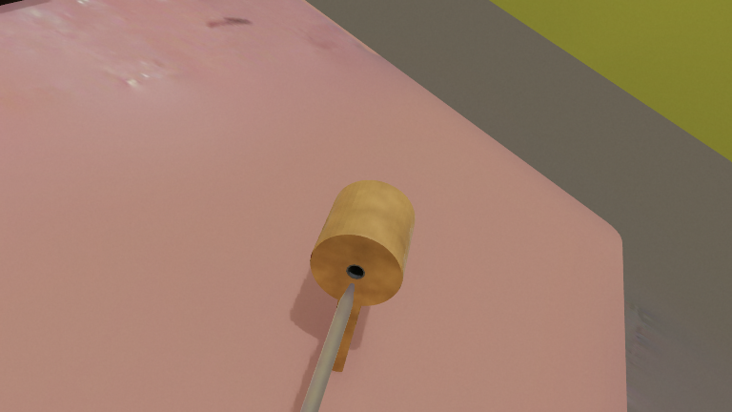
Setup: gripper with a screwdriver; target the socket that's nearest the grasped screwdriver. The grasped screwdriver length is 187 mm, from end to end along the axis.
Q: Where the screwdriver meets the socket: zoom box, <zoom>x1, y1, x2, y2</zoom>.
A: <zoom>280, 250, 400, 370</zoom>
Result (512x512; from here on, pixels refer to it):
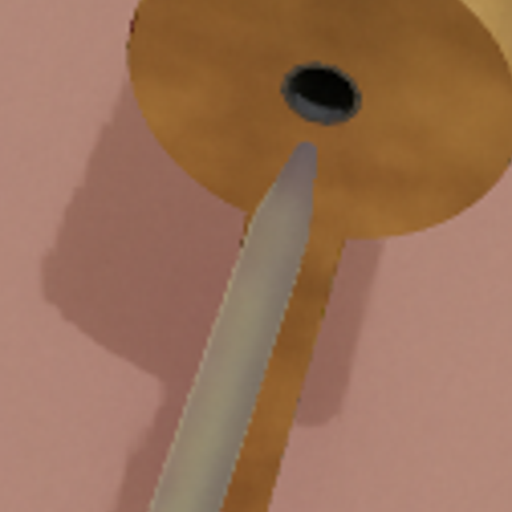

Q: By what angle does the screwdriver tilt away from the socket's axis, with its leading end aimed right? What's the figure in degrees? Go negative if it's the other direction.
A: 1

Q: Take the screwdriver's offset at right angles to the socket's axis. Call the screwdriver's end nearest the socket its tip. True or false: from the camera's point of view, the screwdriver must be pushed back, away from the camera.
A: False

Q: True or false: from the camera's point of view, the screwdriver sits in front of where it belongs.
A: False

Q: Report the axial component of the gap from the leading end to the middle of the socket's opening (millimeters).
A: 3

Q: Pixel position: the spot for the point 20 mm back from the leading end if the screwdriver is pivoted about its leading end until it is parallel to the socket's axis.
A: (238, 362)

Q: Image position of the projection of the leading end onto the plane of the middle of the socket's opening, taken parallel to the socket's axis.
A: (317, 116)

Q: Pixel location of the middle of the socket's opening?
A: (321, 94)

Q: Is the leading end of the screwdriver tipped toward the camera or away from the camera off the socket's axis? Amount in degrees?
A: 2° toward

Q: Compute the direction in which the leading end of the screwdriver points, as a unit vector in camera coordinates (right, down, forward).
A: [0.21, -0.58, 0.79]

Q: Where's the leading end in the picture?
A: (307, 149)
